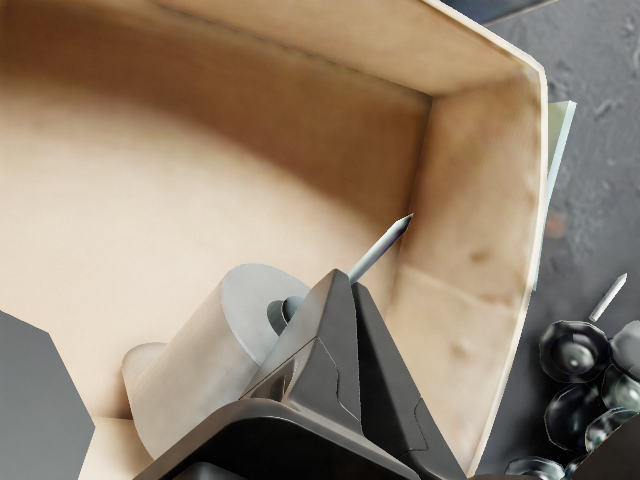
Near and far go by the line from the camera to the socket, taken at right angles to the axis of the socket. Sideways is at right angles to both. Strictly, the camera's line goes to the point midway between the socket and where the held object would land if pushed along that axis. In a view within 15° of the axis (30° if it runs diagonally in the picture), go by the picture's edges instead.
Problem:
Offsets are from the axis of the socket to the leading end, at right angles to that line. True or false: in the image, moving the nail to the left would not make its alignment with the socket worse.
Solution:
True
